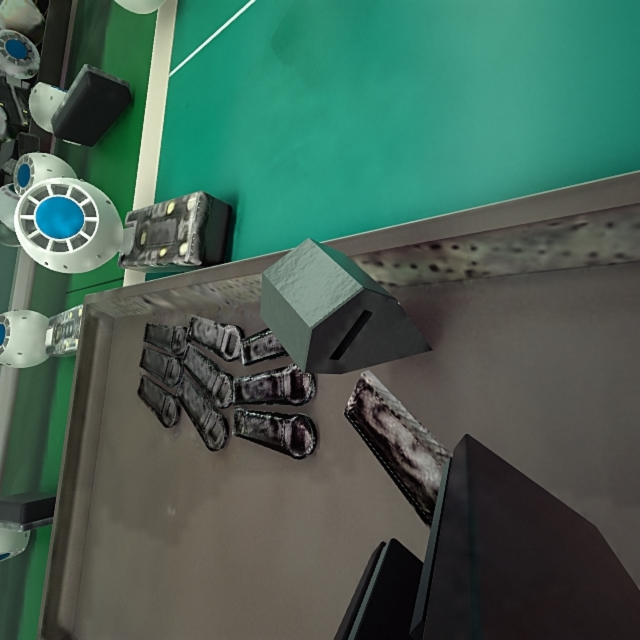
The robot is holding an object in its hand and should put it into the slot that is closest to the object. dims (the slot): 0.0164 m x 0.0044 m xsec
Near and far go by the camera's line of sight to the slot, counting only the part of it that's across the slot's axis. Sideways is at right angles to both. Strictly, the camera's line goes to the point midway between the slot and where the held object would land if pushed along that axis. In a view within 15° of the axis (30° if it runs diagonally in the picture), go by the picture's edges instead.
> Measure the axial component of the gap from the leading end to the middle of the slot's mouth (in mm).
12.7
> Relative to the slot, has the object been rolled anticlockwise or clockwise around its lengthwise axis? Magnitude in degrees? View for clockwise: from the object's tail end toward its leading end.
22° anticlockwise
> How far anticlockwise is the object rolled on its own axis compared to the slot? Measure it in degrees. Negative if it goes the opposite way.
22
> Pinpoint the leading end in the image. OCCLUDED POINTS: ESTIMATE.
(355, 392)
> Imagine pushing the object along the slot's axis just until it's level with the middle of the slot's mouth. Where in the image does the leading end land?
(325, 357)
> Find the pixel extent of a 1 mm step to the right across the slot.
3.8
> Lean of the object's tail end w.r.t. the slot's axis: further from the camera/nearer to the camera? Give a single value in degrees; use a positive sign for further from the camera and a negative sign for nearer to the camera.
0
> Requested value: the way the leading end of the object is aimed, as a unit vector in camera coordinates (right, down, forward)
[-0.56, -0.60, 0.57]
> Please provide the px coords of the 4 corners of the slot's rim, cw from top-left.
(364, 309), (373, 312), (338, 360), (328, 359)
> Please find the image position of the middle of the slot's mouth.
(351, 336)
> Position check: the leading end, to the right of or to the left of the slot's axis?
Left
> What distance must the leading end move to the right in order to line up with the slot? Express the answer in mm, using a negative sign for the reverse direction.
8.5
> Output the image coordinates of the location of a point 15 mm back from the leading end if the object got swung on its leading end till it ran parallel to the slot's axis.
(397, 442)
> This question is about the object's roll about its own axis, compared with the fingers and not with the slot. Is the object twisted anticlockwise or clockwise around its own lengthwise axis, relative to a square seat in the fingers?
Anticlockwise
